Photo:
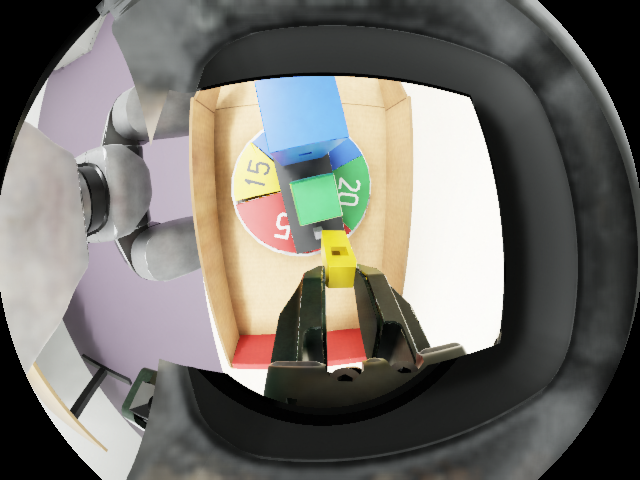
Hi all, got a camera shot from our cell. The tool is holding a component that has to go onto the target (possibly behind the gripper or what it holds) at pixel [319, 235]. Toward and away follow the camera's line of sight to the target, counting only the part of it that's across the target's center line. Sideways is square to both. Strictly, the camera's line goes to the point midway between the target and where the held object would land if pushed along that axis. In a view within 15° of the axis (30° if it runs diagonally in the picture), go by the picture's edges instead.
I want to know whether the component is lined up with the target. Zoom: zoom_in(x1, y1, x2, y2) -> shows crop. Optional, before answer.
zoom_in(280, 190, 380, 290)
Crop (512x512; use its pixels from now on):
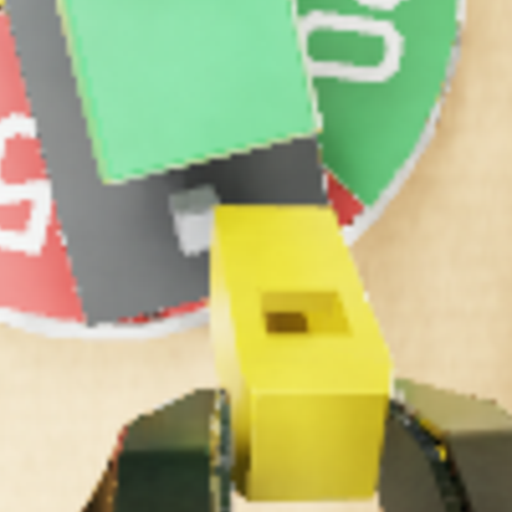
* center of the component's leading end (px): (269, 260)
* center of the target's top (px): (204, 231)
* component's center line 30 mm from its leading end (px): (303, 397)
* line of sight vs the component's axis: 27 degrees
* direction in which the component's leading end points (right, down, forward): [-0.06, -0.43, 0.90]
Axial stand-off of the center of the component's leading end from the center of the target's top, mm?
Hard to tell from this far: about 16 to 32 mm. A closer look would settle it.
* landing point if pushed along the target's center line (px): (242, 215)
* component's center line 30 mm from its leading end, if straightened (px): (322, 347)
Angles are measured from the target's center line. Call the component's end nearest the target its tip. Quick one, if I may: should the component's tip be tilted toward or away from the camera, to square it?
Away
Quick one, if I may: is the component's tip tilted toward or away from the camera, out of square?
Toward
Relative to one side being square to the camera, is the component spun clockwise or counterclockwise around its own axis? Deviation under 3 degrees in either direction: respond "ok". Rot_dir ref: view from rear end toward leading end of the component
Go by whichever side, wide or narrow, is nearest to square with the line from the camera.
clockwise
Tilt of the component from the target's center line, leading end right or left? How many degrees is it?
right, 7 degrees
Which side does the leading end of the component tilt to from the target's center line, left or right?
right
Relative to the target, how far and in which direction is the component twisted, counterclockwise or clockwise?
It's twisted 14° clockwise.
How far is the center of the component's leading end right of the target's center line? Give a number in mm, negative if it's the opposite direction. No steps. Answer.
6
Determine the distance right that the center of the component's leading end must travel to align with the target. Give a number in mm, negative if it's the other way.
-6
